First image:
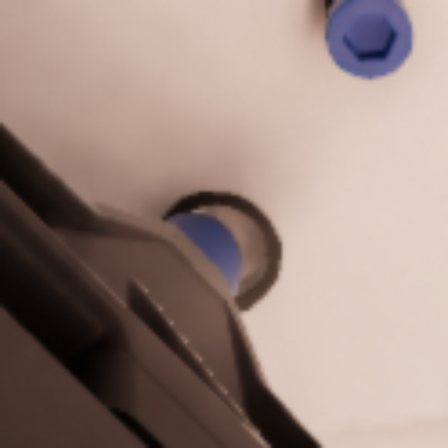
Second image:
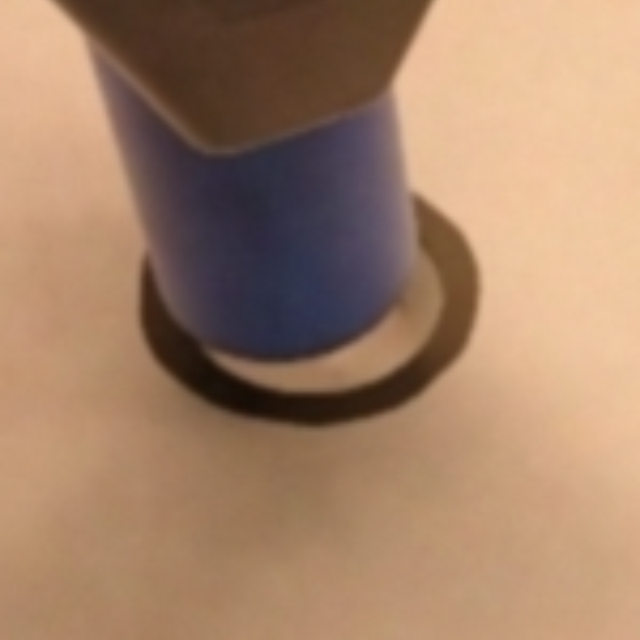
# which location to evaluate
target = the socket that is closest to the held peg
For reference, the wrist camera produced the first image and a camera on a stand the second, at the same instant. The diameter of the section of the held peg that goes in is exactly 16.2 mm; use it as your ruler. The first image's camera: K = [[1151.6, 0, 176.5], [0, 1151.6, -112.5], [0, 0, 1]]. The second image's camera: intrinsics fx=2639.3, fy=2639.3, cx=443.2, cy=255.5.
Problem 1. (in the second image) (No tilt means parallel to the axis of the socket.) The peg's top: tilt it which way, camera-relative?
Away from the camera.

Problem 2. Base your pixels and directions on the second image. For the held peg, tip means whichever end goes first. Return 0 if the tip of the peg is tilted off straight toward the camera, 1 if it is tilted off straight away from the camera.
1

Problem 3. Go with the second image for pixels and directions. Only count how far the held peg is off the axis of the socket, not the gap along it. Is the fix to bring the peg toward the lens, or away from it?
Away from the lens, 3 mm.

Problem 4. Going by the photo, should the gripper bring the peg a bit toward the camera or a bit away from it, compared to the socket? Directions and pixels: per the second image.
A bit away from the camera, 3 mm.

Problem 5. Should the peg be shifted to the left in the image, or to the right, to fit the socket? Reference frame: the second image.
It should be shifted to the right.

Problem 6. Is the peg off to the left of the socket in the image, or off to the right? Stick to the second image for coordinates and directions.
It's off to the left.

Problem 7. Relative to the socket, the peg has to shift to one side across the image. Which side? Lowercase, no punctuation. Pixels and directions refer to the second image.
right

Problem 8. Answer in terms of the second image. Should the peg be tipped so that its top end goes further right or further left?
right

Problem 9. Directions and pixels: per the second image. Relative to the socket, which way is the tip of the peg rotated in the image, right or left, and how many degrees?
Right, 8 degrees

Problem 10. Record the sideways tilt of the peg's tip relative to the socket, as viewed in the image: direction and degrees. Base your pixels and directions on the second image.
Right, 8°
